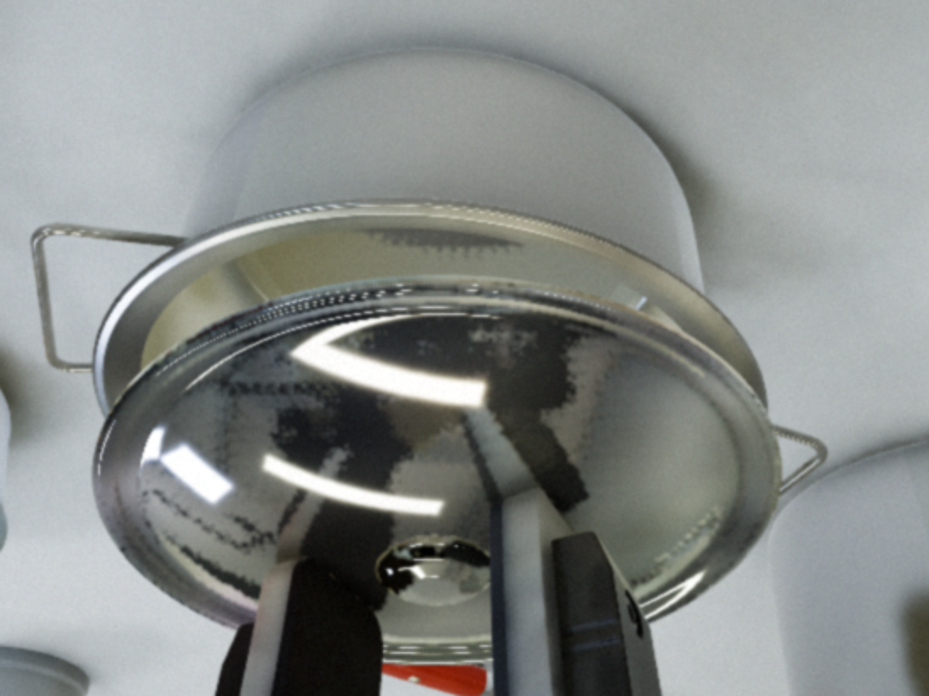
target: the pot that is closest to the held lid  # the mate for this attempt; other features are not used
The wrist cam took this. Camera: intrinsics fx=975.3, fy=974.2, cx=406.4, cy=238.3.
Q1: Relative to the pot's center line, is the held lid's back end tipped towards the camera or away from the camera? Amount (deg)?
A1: towards, 4°

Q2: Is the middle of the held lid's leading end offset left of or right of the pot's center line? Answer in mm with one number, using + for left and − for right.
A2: -2.6

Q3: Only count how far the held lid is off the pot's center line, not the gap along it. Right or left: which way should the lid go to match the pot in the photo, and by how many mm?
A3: Left, 2.6 mm

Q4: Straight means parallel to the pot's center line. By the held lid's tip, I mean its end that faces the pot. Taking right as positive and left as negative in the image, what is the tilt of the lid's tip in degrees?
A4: -5°

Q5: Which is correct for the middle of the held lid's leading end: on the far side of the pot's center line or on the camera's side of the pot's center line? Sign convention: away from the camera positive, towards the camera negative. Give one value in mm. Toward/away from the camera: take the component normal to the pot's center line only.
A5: -3.6

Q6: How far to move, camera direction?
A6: 3.6 mm away from the camera.
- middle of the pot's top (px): (422, 432)
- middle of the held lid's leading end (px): (434, 509)
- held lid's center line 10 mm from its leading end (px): (436, 577)
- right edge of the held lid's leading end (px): (765, 515)
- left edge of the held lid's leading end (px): (99, 502)
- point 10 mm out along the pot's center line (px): (417, 492)
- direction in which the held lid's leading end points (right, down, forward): [0.00, -0.68, 0.74]
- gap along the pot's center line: 14.3 mm
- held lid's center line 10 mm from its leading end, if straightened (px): (429, 579)
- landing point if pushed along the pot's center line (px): (441, 420)
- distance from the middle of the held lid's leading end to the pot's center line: 4.5 mm
